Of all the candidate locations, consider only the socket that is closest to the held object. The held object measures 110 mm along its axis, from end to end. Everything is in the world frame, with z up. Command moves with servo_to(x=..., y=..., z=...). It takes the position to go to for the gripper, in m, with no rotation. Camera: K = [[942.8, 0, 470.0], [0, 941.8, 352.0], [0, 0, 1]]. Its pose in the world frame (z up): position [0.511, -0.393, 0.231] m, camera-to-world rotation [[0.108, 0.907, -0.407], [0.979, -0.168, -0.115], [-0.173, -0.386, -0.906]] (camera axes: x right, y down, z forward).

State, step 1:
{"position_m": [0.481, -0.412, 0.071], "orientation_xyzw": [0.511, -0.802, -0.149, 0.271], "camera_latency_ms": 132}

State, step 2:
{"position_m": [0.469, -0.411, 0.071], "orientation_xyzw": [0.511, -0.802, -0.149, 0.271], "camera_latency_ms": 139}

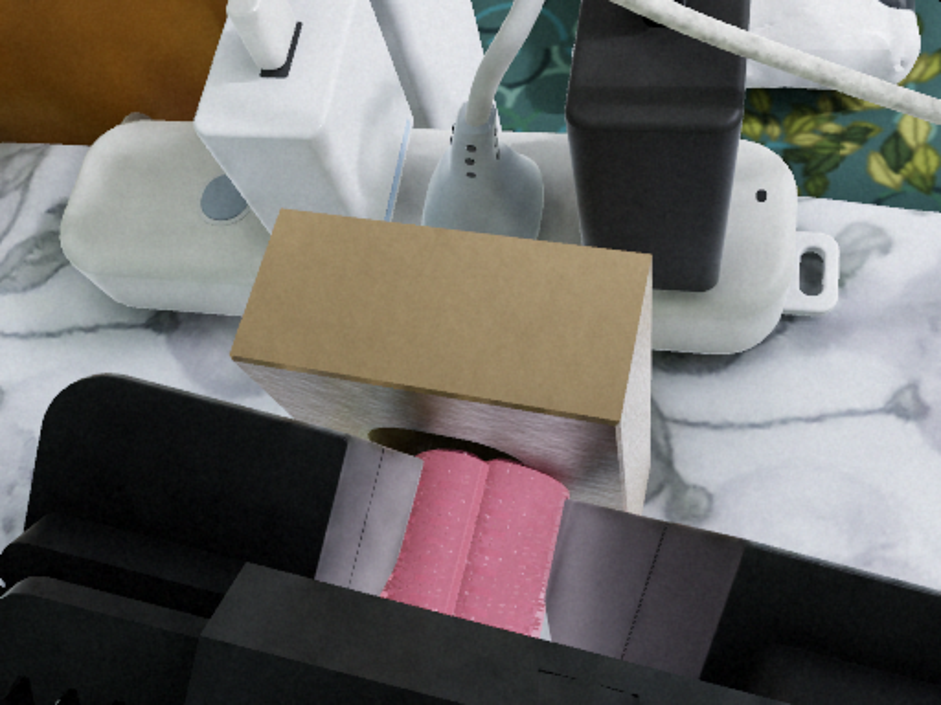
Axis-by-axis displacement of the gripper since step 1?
[-0.012, 0.001, 0.000]
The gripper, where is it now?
[0.469, -0.411, 0.071]
